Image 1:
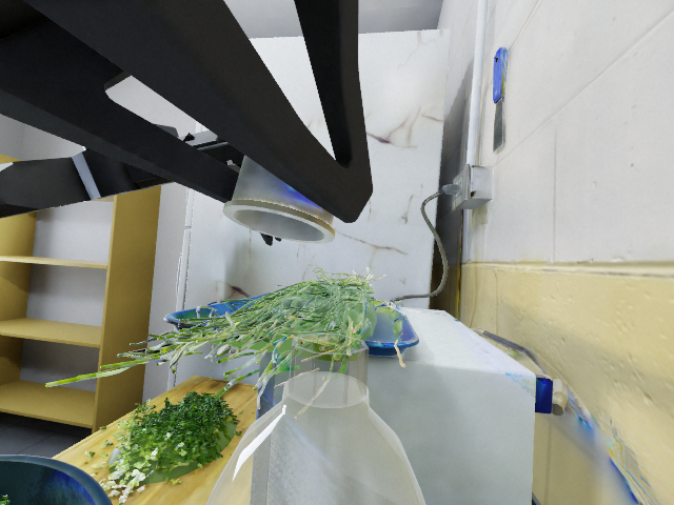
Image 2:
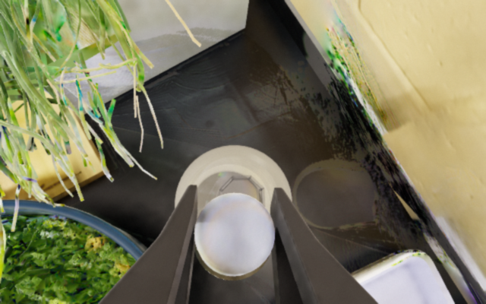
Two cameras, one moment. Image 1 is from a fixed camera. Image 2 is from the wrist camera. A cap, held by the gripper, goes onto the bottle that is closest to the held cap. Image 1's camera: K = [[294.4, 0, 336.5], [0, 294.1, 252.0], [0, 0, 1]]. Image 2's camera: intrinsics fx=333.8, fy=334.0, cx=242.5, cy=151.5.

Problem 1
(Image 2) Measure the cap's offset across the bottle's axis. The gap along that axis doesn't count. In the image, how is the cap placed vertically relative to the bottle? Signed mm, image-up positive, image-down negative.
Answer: -18.1 mm
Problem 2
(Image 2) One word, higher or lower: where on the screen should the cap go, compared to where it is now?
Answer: higher
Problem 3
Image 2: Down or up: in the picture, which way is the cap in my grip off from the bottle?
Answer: down
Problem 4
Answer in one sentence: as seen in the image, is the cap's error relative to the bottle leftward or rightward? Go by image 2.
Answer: Its error is leftward.
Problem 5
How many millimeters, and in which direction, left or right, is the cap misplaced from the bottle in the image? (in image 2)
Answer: 6.5 mm, left
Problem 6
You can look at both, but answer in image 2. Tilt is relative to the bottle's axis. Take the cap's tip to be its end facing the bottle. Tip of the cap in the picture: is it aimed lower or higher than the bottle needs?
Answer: lower
